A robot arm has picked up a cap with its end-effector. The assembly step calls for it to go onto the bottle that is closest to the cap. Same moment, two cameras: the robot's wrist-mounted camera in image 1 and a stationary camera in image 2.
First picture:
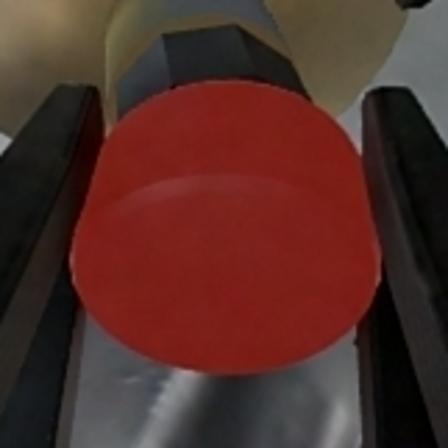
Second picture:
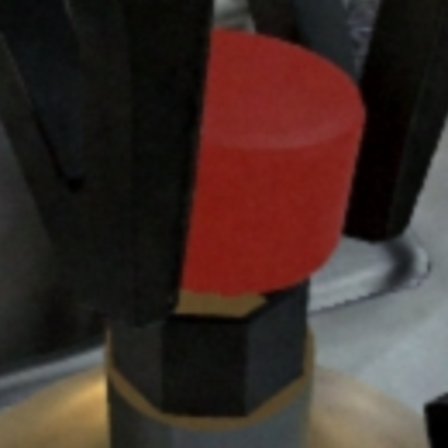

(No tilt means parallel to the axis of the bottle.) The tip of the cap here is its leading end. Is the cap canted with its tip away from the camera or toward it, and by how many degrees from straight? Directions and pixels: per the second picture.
Tip toward the camera, 8°
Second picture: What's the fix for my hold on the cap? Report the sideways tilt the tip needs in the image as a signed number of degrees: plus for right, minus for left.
7°
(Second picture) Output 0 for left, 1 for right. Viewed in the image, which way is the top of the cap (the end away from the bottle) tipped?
1
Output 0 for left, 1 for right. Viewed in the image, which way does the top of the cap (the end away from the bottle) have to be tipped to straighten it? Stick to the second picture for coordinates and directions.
0
